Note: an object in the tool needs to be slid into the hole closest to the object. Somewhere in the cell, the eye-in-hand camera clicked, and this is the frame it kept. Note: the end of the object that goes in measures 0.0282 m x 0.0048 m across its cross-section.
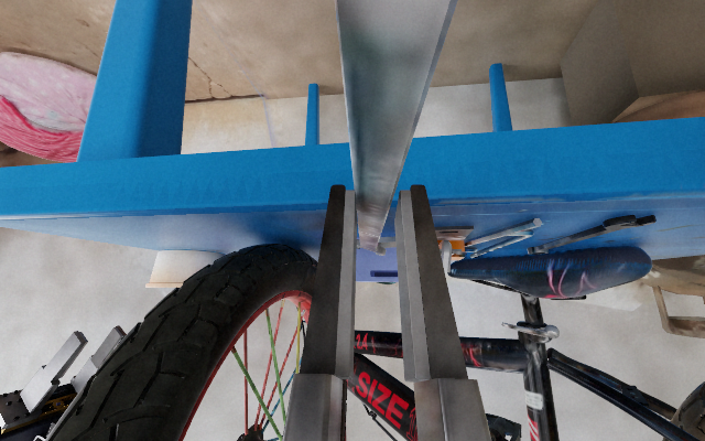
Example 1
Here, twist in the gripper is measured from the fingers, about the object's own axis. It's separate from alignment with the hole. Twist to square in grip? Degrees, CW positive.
-17°
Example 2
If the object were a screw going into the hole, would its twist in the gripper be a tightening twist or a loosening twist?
It would be a tightening twist of 17 degrees.
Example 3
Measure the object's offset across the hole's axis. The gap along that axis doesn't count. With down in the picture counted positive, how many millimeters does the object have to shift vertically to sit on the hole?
18.2 mm
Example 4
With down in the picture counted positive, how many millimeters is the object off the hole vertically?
-18.2 mm
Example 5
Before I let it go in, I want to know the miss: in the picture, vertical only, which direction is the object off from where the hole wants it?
Up
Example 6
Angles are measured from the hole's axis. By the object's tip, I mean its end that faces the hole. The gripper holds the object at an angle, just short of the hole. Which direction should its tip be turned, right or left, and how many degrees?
Right, 8 degrees
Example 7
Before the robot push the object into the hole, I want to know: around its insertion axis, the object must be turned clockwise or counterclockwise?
Counterclockwise
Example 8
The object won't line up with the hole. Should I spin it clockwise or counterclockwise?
Spin it 17° counterclockwise.
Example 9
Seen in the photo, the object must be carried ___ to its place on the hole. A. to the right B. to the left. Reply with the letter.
A
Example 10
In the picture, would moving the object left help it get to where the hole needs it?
No
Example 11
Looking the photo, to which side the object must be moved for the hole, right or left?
Right
